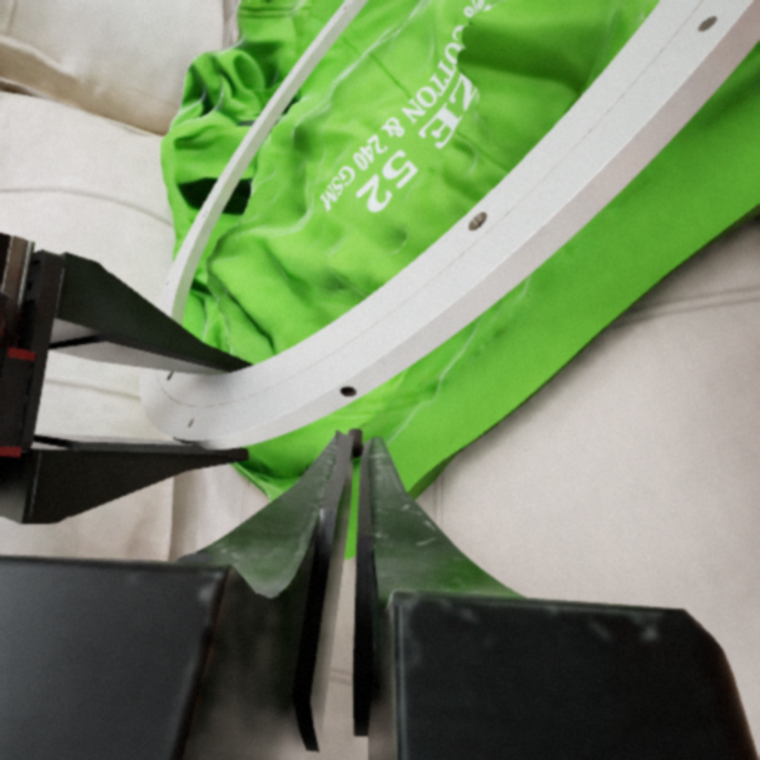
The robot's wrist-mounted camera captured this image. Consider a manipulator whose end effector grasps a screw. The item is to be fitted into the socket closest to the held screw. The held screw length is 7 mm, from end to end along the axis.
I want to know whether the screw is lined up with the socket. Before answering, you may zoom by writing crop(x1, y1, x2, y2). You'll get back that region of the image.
crop(300, 330, 450, 480)
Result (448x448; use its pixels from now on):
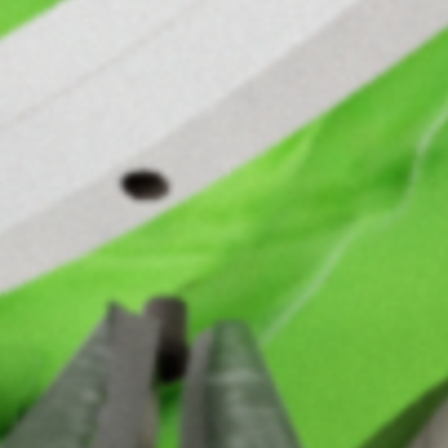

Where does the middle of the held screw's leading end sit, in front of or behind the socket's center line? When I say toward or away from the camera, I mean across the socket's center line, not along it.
behind

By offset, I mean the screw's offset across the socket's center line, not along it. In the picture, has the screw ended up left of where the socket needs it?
No

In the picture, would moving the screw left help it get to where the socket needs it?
Yes

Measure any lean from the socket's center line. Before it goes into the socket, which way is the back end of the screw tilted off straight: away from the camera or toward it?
The back end is tilted 11° toward the camera.
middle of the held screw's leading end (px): [165, 311]
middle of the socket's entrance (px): [145, 185]
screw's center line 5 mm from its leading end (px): [164, 351]
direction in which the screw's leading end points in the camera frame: [-0.02, -0.63, 0.77]
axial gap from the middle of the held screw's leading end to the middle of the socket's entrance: 9.1 mm
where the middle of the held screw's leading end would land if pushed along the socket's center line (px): [173, 229]
